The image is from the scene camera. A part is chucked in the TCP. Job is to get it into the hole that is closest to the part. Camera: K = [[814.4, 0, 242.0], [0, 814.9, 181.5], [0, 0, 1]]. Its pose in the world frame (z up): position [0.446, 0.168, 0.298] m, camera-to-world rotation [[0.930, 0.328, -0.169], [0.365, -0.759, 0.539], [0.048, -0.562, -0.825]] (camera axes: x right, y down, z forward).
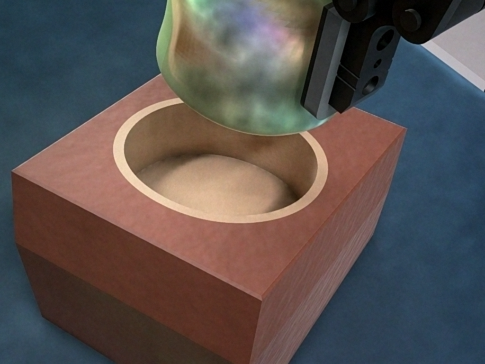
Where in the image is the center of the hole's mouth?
[221, 153]
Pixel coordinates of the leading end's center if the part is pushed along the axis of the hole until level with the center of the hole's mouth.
[240, 147]
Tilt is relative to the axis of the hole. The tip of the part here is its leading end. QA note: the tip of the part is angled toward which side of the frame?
Left
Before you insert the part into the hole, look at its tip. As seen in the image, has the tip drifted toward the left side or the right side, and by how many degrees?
The left side, 5 degrees
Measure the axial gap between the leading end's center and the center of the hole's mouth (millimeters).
28.8 mm
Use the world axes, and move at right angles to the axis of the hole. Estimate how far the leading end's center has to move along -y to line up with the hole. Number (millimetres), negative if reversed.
6.2
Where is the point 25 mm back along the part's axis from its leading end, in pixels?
[268, 9]
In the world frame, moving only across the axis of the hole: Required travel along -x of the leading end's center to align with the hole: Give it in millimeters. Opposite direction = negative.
4.3
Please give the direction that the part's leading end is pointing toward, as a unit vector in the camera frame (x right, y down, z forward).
[-0.19, 0.69, 0.70]
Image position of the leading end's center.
[251, 74]
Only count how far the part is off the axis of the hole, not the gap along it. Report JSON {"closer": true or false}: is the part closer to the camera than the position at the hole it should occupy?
{"closer": false}
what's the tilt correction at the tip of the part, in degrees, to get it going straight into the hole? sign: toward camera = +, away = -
+8°
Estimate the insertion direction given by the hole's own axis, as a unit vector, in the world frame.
[0.04, -0.32, -0.95]
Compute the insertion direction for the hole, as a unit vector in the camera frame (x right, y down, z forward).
[-0.13, 0.79, 0.60]
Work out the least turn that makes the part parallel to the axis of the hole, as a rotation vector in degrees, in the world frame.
[-6, -6, 2]
